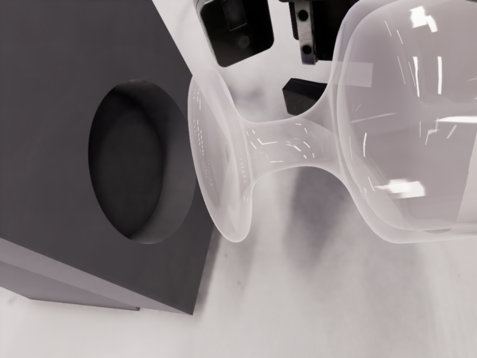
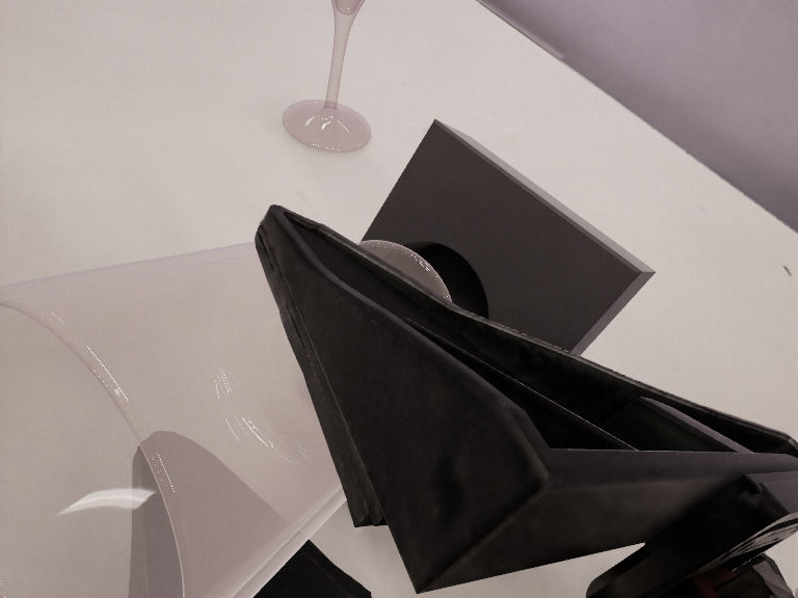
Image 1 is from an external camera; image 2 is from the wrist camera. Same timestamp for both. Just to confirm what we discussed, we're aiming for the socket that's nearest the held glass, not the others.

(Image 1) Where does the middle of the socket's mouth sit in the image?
(156, 162)

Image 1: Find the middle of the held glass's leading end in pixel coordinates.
(220, 156)

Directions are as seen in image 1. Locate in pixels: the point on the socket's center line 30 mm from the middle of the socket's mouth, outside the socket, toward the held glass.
(232, 156)

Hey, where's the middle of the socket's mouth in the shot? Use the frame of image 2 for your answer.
(420, 314)

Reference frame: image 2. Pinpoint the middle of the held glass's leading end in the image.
(383, 319)

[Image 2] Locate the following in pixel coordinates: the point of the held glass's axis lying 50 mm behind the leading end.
(292, 366)

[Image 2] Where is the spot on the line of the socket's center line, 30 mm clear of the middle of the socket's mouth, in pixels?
(374, 320)

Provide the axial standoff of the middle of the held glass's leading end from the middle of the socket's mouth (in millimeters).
26 mm

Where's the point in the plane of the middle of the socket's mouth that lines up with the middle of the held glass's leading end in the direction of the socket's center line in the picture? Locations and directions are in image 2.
(421, 314)

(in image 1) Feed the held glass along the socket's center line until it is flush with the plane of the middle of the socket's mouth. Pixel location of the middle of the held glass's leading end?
(155, 161)

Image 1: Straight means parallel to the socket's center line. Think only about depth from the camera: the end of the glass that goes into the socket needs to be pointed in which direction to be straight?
Away from the camera

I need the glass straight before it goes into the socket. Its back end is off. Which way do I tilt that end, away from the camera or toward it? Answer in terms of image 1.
Toward the camera.

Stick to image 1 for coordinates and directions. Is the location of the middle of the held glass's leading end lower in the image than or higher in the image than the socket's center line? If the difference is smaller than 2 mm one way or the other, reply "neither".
neither
